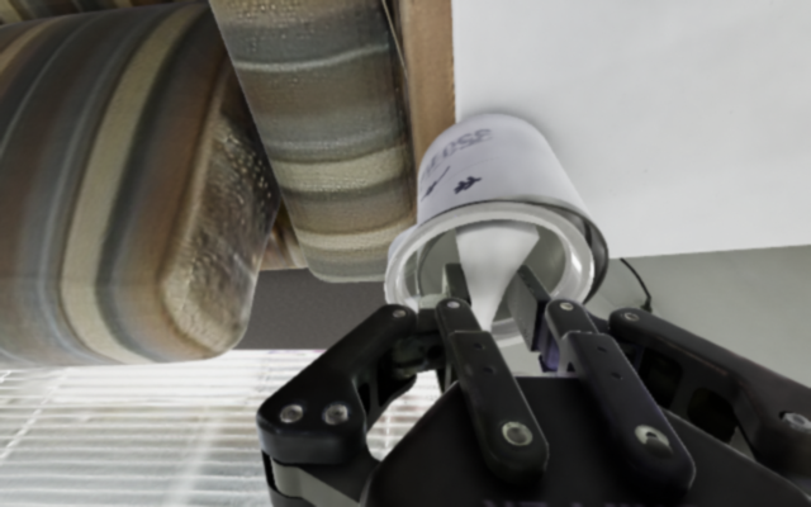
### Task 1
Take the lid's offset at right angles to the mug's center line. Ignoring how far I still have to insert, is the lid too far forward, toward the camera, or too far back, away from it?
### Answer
It's too far forward.

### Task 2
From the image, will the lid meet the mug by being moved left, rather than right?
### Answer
No

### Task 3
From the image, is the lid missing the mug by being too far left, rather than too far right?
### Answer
Yes
